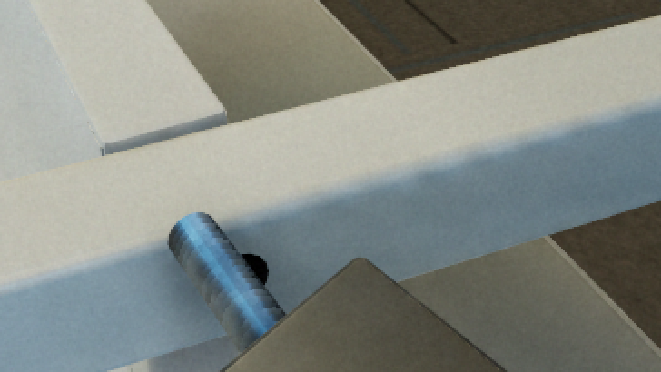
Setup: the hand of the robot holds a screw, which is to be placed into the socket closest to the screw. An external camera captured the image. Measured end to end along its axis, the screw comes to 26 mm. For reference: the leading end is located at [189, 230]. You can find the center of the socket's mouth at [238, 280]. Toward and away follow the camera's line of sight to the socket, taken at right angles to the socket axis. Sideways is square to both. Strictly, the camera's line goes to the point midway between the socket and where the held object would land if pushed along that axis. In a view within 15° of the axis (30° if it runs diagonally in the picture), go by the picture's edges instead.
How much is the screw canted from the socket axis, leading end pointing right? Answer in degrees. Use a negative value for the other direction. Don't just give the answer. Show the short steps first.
Leading end at [189, 230]
10 mm back along its center line: [239, 300]
If it were straight, that would be at [231, 305]
The difference has a component of 9.2 px right
At about 12.18 px/mm, that's 9.2 / 12.18 = 0.8 mm
Its rear end leans asin(0.8 / 10) = 5° that way, so its leading end points left
Answer: -5

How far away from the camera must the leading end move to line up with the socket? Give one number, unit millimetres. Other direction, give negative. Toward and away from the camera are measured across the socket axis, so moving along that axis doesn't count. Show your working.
Leading end at [189, 230], socket at [238, 280]
Gap along the axis ≈ 1.1 mm
Pushed straight in, it lands at [185, 223]
Its miss has a component of 76.1 px towards the camera
Scale that way ≈ 7.66 px/mm
Offset = 76.1 / 7.66 = 9.9 mm
Answer: 9.9
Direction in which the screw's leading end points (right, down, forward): [-0.40, -0.40, 0.82]
